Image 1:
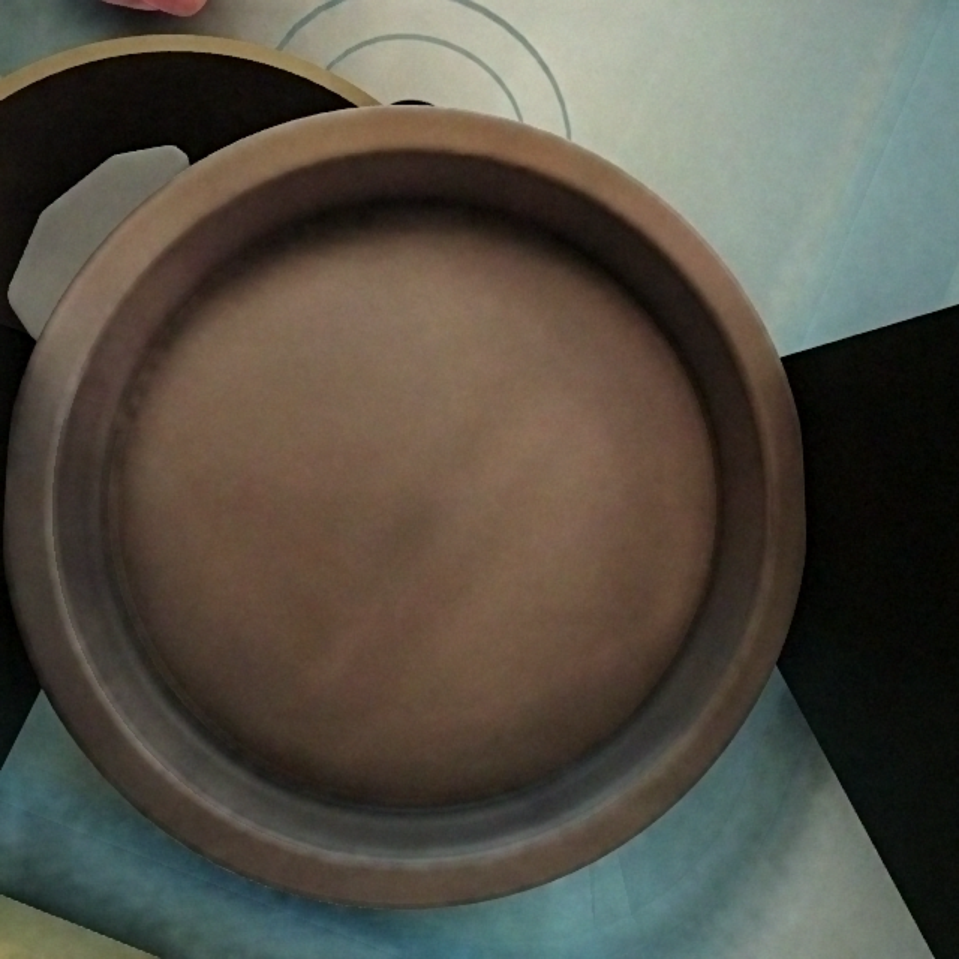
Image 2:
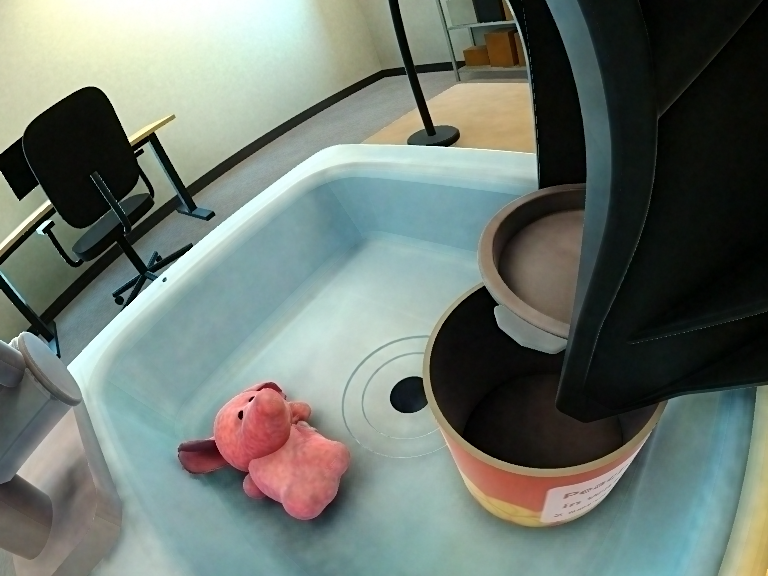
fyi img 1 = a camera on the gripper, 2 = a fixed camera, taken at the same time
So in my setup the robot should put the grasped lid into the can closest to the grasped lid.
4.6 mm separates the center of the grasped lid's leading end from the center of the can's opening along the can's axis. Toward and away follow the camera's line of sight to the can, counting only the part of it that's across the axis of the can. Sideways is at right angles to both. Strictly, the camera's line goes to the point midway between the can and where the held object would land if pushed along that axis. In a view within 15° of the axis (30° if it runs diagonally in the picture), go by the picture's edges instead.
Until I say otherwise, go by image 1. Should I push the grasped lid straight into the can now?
Not yet. Swing the grasped lid's tail end 2° up in the image, pivoting on its leading end. Shift the grasped lid 23 mm left and 16 mm up in the image. Then push it straight in.
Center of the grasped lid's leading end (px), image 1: (430, 503)
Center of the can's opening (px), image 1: (193, 343)
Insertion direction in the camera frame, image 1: [-0.12, 0.05, 0.99]
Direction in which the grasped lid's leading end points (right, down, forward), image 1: [-0.14, 0.01, 0.99]
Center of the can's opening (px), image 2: (549, 352)
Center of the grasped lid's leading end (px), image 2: (599, 269)
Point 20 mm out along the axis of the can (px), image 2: (551, 292)
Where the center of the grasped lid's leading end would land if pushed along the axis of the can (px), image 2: (598, 282)
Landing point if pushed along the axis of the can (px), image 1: (427, 503)
